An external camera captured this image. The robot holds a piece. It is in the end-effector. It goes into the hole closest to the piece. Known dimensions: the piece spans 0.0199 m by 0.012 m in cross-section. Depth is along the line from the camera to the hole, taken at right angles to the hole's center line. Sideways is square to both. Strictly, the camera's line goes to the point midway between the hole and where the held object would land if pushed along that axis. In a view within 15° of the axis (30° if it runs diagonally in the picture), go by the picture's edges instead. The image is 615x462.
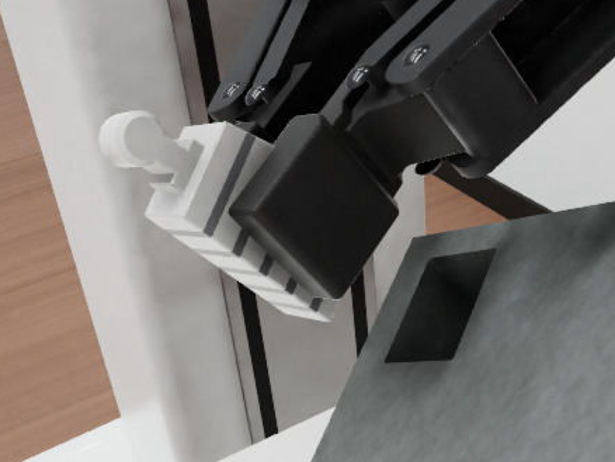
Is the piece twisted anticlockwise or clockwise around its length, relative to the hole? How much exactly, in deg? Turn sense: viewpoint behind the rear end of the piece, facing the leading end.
13 deg clockwise
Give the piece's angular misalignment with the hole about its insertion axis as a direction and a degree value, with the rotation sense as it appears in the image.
clockwise 13 deg
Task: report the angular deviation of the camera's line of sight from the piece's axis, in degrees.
56
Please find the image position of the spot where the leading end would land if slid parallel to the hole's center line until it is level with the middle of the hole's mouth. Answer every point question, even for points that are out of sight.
[408, 337]
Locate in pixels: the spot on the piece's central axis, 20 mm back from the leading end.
[229, 197]
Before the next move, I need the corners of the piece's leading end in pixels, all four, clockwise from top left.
[333, 199], [381, 199], [331, 323], [285, 314]
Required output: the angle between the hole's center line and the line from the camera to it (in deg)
54
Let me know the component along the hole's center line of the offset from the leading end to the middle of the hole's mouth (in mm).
20.4
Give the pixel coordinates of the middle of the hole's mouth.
[440, 305]
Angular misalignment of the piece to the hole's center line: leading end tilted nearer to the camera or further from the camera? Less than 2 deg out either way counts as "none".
Further
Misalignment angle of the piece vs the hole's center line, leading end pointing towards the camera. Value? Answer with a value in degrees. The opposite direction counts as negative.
-6
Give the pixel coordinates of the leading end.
[332, 258]
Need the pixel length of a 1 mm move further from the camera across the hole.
3.6
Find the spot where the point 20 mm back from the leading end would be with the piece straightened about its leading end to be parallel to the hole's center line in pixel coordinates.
[246, 168]
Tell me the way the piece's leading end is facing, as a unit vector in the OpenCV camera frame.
[0.73, 0.40, 0.55]
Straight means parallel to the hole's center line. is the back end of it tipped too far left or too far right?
left
